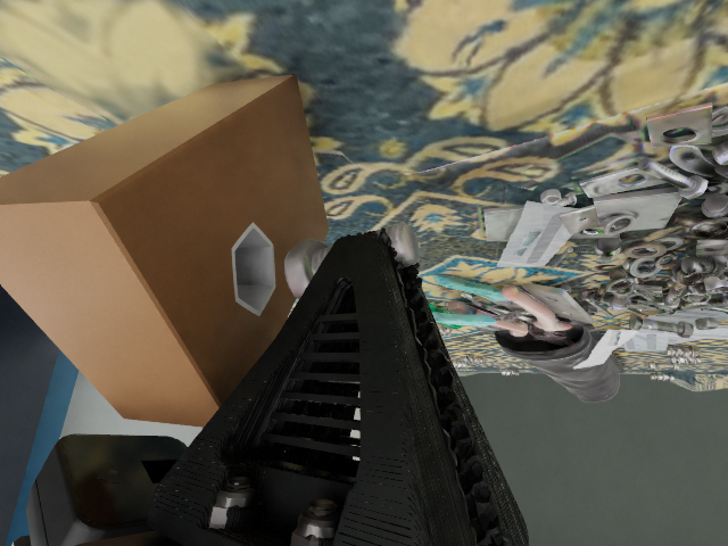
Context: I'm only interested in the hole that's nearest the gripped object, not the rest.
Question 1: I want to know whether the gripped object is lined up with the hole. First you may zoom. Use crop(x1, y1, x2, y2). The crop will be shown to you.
crop(150, 130, 480, 460)
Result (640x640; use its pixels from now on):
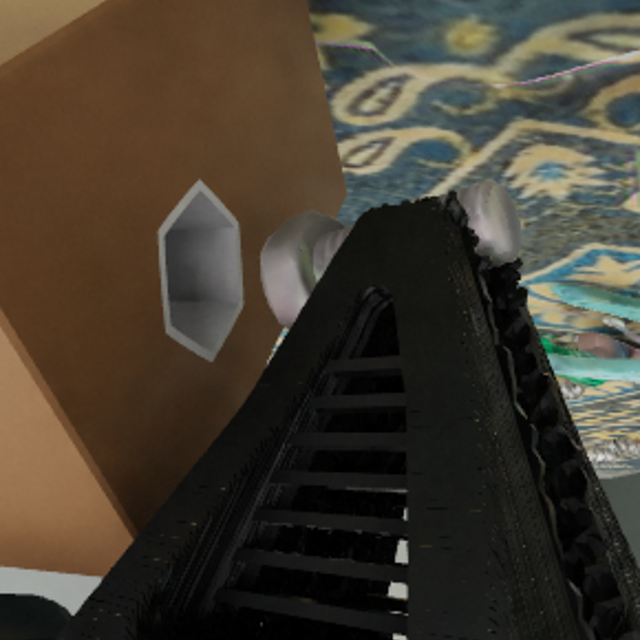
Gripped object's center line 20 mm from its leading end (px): (398, 252)

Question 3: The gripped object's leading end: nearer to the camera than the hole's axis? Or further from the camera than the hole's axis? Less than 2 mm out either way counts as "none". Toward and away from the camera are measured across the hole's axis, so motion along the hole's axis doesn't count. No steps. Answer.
none
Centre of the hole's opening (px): (205, 272)
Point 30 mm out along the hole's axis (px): (374, 273)

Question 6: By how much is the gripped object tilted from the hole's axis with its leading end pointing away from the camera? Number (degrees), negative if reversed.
18
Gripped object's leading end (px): (299, 282)
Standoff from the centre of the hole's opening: 16.8 mm
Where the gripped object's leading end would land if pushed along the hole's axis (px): (207, 281)
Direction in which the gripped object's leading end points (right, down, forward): [-0.84, 0.24, 0.50]

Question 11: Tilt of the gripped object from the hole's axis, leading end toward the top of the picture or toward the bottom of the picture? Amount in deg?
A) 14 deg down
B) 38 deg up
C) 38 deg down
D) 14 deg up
A
